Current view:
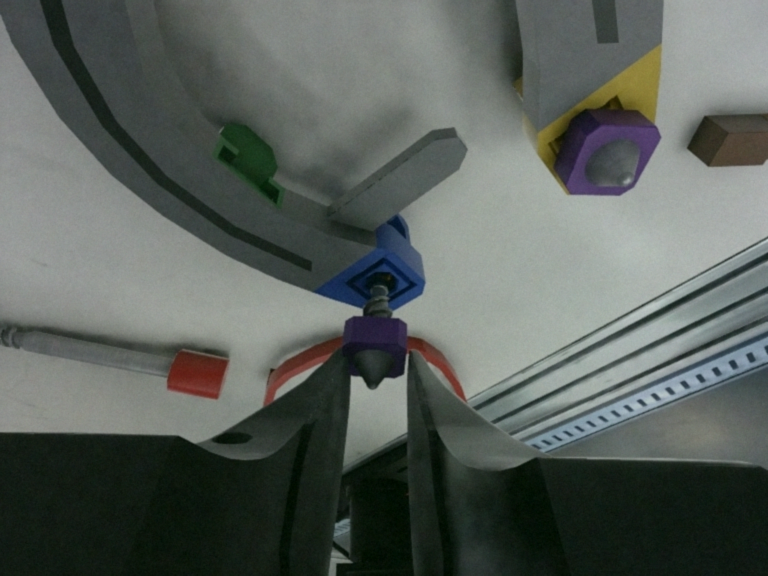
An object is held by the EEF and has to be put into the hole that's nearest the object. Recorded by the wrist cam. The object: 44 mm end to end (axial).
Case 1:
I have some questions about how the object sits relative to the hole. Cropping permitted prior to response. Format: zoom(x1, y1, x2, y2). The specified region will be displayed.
zoom(320, 250, 430, 360)
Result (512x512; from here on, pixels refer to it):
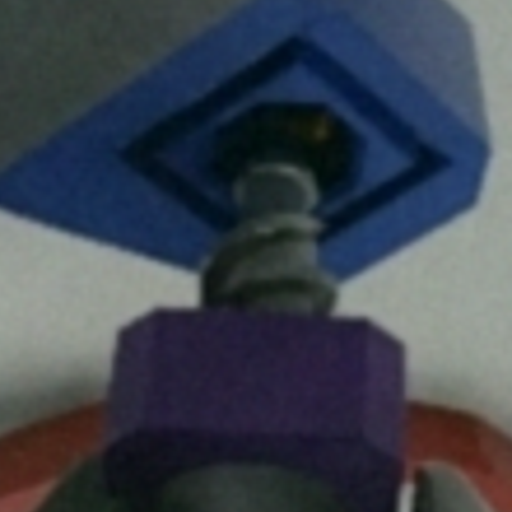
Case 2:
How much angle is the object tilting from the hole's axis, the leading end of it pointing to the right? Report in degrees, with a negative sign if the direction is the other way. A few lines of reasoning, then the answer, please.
Leading end at (277, 168)
30 mm back along its center line: (255, 470)
If it were straight, that would be at (292, 463)
The difference has a component of 37.7 px to the left
At about 13.78 px/mm, that's 37.7 / 13.78 = 2.7 mm
Its rear end leans asin(2.7 / 30) = 5° that way, so its leading end points to the right
Answer: 5
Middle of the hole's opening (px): (284, 160)
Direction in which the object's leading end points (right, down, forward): [0.05, -0.74, 0.68]
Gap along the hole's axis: 0.5 mm
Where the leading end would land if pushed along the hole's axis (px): (277, 164)
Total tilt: 5°
